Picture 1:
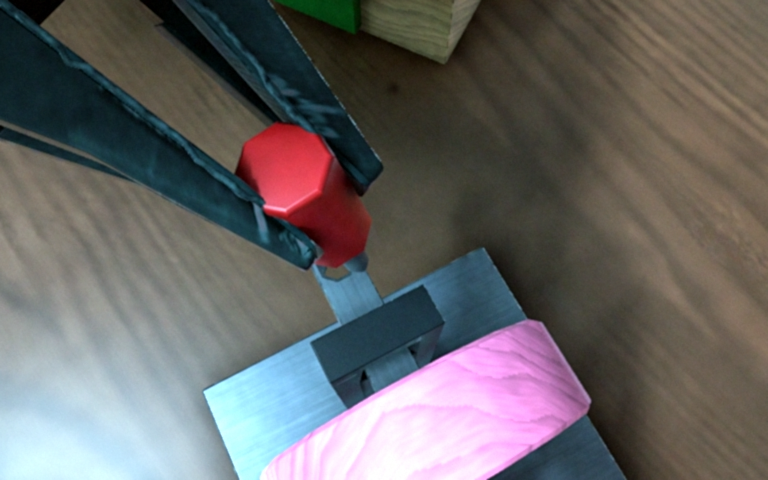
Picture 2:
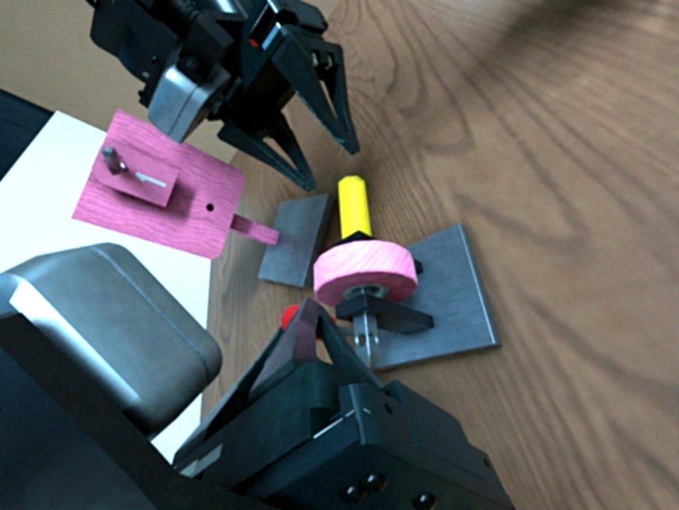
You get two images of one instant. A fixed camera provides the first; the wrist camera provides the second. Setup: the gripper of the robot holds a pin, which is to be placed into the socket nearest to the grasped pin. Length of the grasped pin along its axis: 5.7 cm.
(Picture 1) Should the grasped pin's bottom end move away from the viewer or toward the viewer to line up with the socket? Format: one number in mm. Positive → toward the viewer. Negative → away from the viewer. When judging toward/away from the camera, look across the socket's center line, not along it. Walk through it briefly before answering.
Picture 1: leading end at (362, 267), socket at (336, 262)
Picture 2: leading end at (352, 333), socket at (361, 339)
Let g be the gap along the axis, d the offset away from picture 1's camera, and s the offset to the right in picture 1
s ≈ 5.8 mm
In picture 1 it looks -2.5 mm out along the axis: 0.32 g + 0.95 d - 0.06 s = -2.5
In picture 2 it looks 5.9 mm out along the axis: 0.68 g - 0.04 d + 0.73 s = 5.9
Solving: g = 2.3 mm, d = -3.0 mm
Answer: -3.0
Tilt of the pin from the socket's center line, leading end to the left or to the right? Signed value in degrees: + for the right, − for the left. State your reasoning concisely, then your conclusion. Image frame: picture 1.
Leading end at (362, 267)
50 mm back along its center line: (295, 183)
If it were straight, that would be at (349, 172)
The difference has a component of 55.5 px to the left
At about 6.31 px/mm, that's 55.5 / 6.31 = 8.8 mm
Its back end leans asin(8.8 / 50) = 10° that way, so its leading end points to the right
Answer: 10
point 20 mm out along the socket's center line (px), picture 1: (328, 233)
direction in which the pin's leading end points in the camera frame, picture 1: [0.18, 0.31, 0.93]
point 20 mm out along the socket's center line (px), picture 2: (338, 335)
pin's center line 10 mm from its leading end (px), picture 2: (343, 331)
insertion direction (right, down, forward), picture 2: [0.72, 0.30, 0.62]
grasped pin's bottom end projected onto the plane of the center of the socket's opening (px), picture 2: (355, 334)
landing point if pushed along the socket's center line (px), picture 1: (362, 270)
